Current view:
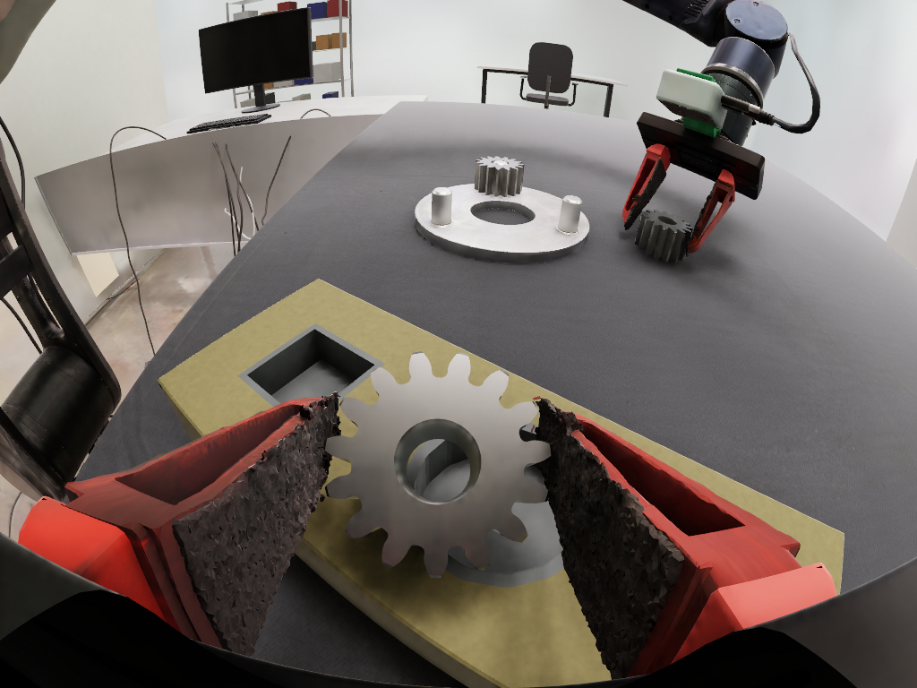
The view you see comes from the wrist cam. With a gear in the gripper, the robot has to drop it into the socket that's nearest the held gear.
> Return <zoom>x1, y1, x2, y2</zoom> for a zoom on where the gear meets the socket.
<zoom>90, 128, 650, 688</zoom>
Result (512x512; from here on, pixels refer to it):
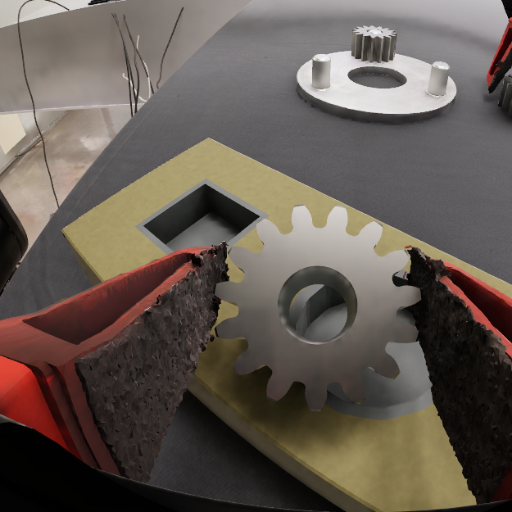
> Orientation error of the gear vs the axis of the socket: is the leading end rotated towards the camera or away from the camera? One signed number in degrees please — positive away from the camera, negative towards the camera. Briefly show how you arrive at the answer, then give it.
If it were straight, the gear would be seen about 33° from end-on
It's seen about 4° from end-on
Its tail end leans 33 - 4 = 29° towards the camera, so its leading end points away from the camera
Answer: 29
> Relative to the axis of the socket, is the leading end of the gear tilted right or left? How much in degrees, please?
4° left
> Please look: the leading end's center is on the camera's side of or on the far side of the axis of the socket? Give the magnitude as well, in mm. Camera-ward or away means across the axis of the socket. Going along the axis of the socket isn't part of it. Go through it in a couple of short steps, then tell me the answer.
Leading end at x=318, y=312, socket at x=375, y=332
Gap along the axis ≈ 11.2 mm
Pushed straight in, it lands at x=318, y=334
Its miss has a component of 7.7 px towards the camera
Scale that way ≈ 3.02 px/mm
Offset = 7.7 / 3.02 = 2.5 mm
Answer: 2.5 mm to the camera's side
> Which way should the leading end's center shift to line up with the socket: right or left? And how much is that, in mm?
16.0 mm right
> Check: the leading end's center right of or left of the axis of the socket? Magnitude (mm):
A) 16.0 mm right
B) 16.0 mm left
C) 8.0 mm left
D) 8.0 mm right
B
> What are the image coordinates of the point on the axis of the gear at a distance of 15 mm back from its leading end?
x=317, y=308
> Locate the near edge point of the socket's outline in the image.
x=370, y=406
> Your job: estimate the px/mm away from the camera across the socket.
3.0
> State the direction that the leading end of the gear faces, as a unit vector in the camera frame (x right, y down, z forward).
[-0.04, 0.35, 0.94]
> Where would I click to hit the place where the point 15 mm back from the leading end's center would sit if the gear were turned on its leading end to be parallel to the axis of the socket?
x=318, y=277
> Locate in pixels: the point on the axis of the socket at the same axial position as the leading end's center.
x=380, y=311
